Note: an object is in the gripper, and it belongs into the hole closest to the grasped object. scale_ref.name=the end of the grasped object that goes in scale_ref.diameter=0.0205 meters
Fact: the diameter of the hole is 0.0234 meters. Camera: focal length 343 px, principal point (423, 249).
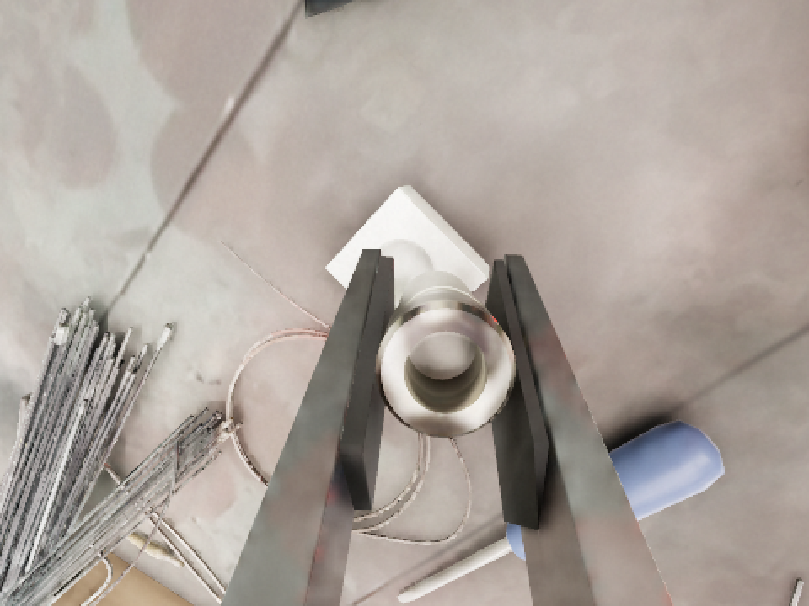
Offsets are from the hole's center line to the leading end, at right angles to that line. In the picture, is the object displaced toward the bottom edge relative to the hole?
Yes
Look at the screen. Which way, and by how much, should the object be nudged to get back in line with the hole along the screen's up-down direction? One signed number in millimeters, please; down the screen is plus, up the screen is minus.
-2.6 mm
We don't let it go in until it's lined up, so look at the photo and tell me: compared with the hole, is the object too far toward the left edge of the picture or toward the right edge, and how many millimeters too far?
Toward the right edge, 16.8 mm
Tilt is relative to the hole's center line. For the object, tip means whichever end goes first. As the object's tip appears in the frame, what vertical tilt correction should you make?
Tip tilted up
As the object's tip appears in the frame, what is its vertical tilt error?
Tip tilted down
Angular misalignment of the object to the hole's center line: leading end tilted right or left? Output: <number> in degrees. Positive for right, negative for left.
-12
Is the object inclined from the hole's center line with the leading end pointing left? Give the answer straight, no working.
yes
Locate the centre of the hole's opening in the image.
(401, 271)
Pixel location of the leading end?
(436, 306)
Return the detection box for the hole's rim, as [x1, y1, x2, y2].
[370, 239, 433, 302]
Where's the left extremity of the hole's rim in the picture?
(370, 269)
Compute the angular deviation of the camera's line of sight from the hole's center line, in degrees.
23°
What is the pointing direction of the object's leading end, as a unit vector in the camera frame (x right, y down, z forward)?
[0.00, -0.05, 1.00]
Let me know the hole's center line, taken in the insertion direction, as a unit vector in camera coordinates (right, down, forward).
[0.22, -0.22, 0.95]
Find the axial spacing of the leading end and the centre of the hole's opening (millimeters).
23.2 mm
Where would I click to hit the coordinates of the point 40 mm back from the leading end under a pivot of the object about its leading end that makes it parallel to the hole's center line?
(394, 395)
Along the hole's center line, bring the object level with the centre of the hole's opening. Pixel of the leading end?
(448, 281)
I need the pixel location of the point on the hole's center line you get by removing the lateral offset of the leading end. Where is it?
(379, 293)
